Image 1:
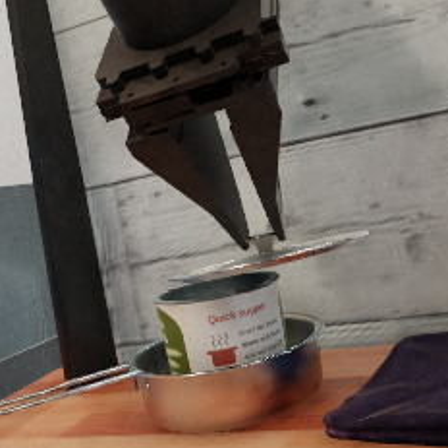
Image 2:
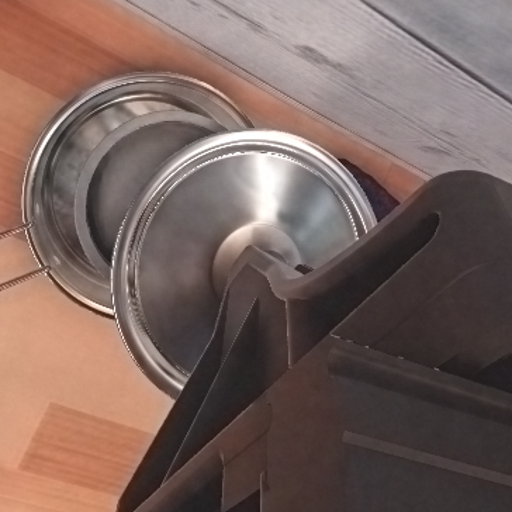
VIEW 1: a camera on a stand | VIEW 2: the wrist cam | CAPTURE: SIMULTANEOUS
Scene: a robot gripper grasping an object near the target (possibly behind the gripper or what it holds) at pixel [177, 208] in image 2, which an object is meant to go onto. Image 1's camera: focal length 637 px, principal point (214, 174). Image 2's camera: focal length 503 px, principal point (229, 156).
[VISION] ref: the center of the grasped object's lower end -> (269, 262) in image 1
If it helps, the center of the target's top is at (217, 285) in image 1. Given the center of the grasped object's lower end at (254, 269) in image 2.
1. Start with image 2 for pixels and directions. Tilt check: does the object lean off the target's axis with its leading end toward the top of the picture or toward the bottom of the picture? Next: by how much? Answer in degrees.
down, 5°
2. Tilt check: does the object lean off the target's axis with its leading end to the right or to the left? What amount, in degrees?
right, 2°
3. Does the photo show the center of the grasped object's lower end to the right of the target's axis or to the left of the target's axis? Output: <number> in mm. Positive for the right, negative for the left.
24.9
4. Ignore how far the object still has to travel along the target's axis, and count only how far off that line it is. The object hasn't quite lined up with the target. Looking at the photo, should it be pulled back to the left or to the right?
It should be pulled back to the left.
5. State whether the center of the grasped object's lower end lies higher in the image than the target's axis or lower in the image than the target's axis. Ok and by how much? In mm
lower, 20.6 mm
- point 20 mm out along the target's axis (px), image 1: (210, 245)
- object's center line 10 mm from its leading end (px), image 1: (263, 241)
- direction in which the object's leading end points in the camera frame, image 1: [0.24, 0.97, -0.10]
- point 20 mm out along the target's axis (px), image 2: (190, 218)
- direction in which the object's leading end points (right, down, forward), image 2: [-0.26, 0.04, 0.96]
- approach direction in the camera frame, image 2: [-0.30, -0.05, 0.95]
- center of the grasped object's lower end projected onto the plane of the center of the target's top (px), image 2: (246, 262)
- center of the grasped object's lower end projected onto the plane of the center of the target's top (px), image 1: (272, 280)
